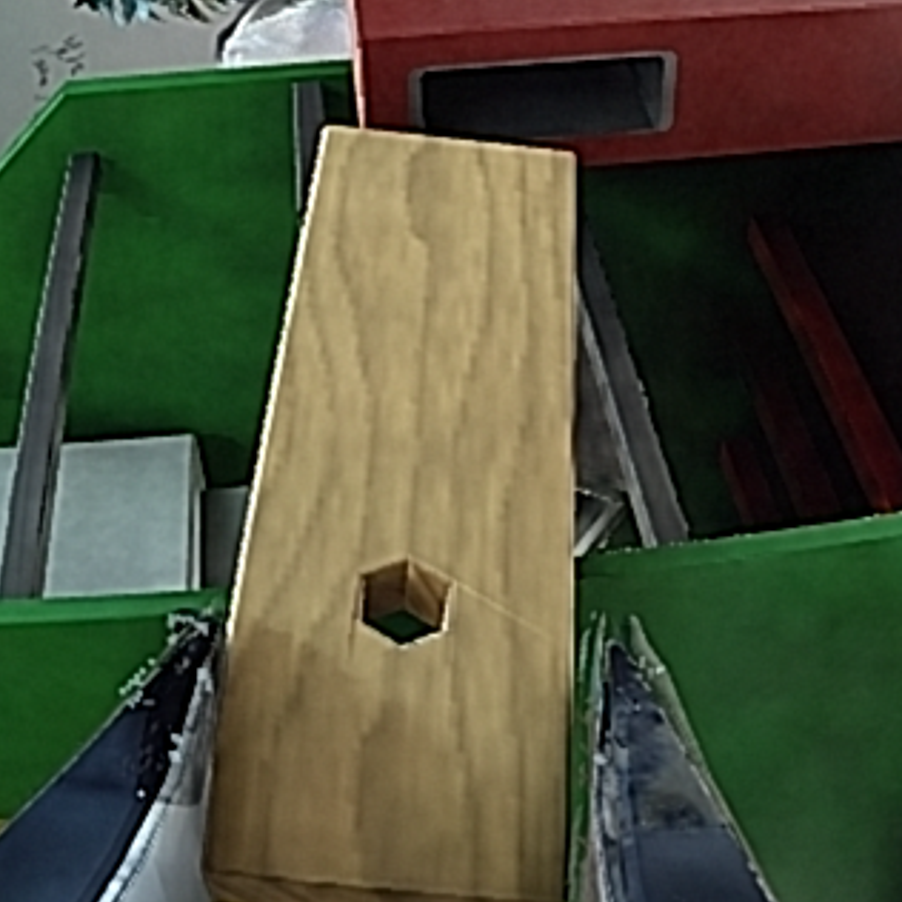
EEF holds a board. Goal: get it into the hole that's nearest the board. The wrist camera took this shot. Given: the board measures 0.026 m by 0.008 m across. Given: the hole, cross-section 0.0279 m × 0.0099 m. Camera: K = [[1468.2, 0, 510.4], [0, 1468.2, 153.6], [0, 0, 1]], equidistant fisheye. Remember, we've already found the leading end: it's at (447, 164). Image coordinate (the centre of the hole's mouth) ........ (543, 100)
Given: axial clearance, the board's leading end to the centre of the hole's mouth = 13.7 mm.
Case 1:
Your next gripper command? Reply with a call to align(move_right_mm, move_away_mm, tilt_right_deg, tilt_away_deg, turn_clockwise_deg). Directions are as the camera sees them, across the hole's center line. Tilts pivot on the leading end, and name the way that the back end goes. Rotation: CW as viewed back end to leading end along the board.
align(11.9, 4.1, 11, -4, -6)
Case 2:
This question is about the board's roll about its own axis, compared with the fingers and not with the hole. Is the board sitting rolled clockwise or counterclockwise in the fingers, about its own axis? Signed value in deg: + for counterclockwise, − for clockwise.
-5
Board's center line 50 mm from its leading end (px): (408, 564)
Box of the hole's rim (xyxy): [420, 55, 665, 146]
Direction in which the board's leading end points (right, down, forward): [0.03, -0.64, 0.77]
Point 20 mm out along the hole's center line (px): (575, 200)
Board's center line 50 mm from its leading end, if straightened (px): (517, 516)
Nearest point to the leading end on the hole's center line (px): (564, 167)
